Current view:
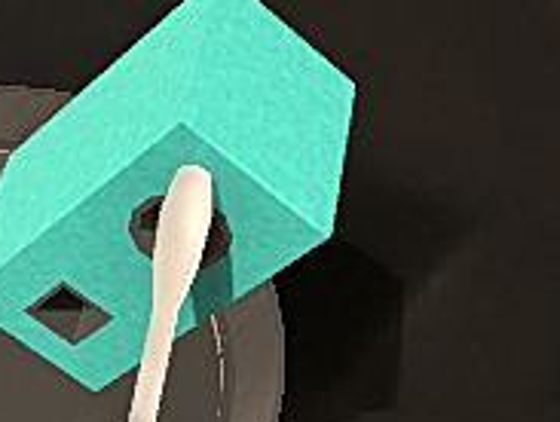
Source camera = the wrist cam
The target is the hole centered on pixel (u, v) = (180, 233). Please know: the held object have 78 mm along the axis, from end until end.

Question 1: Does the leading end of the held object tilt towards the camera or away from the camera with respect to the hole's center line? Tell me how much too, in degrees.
Towards, 16 deg
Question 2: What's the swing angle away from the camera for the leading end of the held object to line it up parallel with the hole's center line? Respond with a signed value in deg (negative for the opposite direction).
16
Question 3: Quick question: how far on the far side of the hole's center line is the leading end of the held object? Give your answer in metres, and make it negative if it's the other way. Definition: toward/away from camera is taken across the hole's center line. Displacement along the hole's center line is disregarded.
-0.0095
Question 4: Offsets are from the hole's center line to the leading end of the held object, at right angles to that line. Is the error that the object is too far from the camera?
No
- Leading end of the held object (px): [196, 165]
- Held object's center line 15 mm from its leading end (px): [167, 301]
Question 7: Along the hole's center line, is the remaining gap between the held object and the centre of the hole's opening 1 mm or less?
Yes
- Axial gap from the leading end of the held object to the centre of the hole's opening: 0.0001 m
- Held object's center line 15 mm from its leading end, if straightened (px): [169, 275]
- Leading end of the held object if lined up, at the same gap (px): [179, 234]
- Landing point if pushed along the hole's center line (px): [196, 164]
